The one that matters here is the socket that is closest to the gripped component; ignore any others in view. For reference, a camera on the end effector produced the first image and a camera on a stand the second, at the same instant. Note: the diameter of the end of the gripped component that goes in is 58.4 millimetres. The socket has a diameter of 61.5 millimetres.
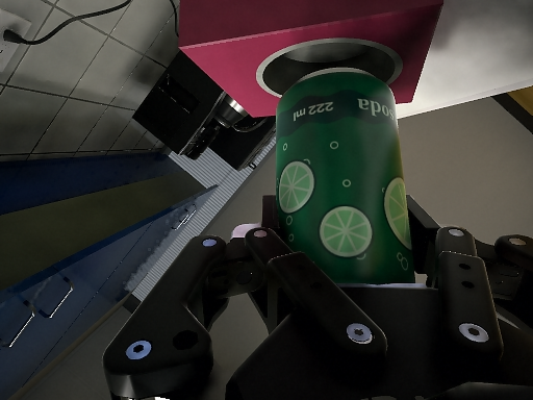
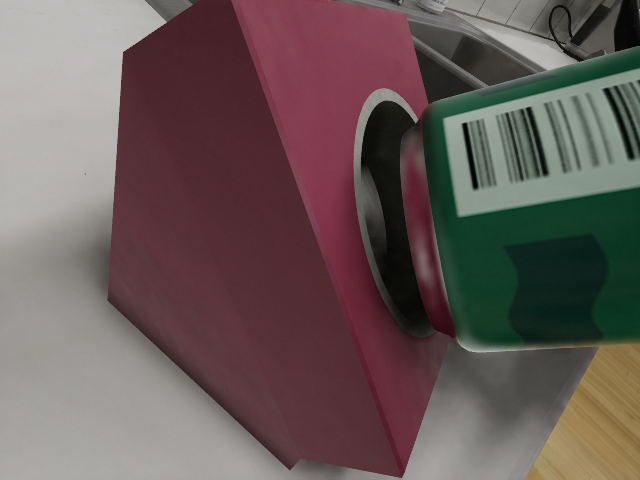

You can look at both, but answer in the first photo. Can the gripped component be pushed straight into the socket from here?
Not yet. Tilt the gripped component's tail end 2.2 degrees to the left and 11.8 degrees further from the camera, pivoting on its leading end. Shift the gripped component 3 mm to the left and 13 mm nearer to the camera. Then push it straight in.
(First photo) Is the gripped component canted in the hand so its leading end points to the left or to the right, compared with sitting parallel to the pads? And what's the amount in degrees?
0.1 degrees right
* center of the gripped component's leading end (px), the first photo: [332, 97]
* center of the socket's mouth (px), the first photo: [326, 77]
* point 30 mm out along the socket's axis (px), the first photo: [327, 138]
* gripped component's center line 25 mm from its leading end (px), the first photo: [335, 141]
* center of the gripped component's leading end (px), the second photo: [421, 231]
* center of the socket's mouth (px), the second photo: [413, 212]
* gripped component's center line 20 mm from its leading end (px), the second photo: [510, 217]
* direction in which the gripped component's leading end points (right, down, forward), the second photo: [-0.92, 0.16, 0.36]
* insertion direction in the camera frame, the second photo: [-0.83, 0.14, 0.54]
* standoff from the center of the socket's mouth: 5 mm
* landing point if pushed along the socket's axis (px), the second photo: [401, 234]
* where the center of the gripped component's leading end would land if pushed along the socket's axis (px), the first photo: [332, 87]
